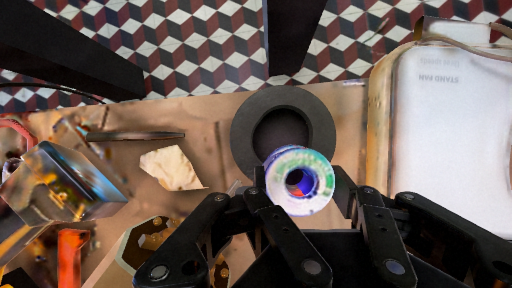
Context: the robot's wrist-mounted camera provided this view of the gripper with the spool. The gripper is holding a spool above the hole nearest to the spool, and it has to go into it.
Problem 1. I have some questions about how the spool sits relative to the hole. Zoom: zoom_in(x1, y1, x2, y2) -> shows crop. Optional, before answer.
zoom_in(150, 70, 360, 280)
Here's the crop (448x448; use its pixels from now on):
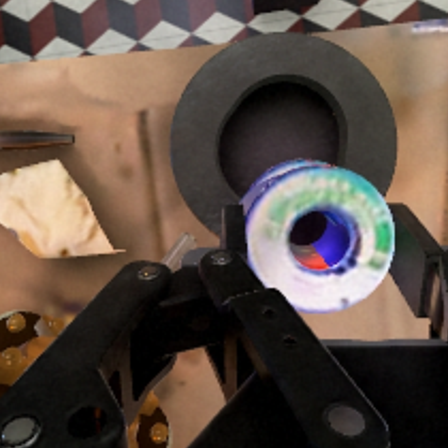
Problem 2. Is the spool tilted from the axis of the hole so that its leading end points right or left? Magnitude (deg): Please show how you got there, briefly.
Leading end at (297, 231)
30 mm back along its center line: (312, 252)
If it were straight, that would be at (305, 245)
The difference has a component of 7.6 px right
At about 3.0 px/mm, that's 7.6 / 3.0 = 2.5 mm
Its rear end leans asin(2.5 / 30) = 5° that way, so its leading end points left
Answer: left, 5°
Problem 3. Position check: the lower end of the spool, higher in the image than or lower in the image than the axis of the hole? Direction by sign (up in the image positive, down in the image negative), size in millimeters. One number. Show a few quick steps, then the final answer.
Leading end at (297, 231), hole at (281, 145)
Gap along the axis ≈ 8.4 mm
Pushed straight in, it lands at (296, 228)
Its miss has a component of 83.3 px down in the image
Scale that way ≈ 2.38 px/mm
Offset = 83.3 / 2.38 = 35.0 mm
Answer: -35.0
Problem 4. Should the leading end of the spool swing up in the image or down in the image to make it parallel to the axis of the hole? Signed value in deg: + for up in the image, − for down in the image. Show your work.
Leading end at (297, 231)
30 mm back along its center line: (312, 252)
If it were straight, that would be at (305, 245)
The difference has a component of 7.0 px down in the image
At about 2.97 px/mm, that's 7.0 / 2.97 = 2.4 mm
Its rear end leans asin(2.4 / 30) = 5° that way, so its leading end points up in the image
Answer: -5
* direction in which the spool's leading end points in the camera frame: [-0.02, -0.08, 1.00]
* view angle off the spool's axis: 17°
